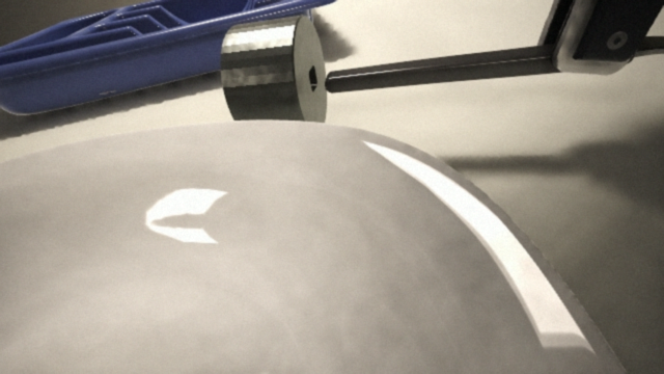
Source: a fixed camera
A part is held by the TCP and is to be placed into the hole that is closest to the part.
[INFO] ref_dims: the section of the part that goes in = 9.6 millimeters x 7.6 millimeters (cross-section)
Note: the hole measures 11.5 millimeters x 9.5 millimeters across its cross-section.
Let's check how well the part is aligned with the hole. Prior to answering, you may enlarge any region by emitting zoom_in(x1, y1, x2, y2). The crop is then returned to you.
zoom_in(290, 20, 430, 160)
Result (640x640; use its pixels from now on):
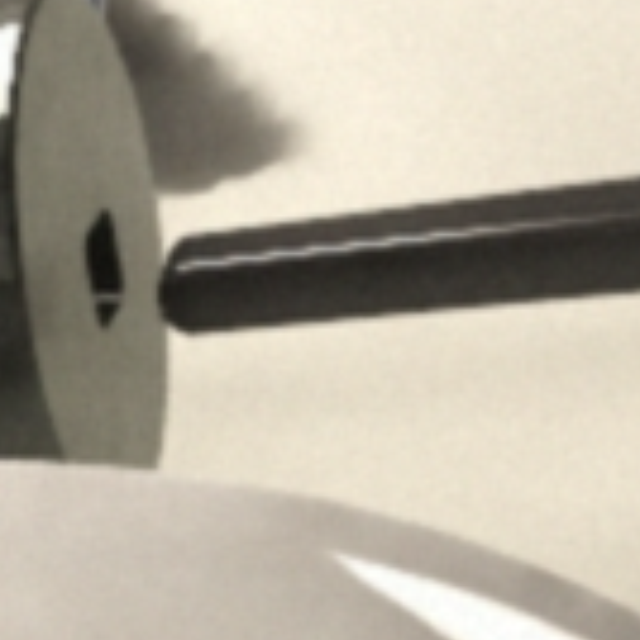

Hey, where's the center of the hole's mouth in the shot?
(105, 269)

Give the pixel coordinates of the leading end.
(162, 288)

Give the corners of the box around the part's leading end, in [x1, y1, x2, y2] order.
[150, 244, 173, 332]

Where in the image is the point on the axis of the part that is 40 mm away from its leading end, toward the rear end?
(596, 244)

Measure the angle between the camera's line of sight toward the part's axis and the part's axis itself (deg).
76.8°

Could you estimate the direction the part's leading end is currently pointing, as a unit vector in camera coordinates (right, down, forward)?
[-0.97, 0.02, 0.23]

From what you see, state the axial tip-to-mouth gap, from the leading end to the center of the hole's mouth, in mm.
6 mm

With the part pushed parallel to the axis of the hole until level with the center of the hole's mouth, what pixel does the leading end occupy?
(98, 294)

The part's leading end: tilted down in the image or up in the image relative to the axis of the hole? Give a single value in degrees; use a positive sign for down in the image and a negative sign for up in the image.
0.5
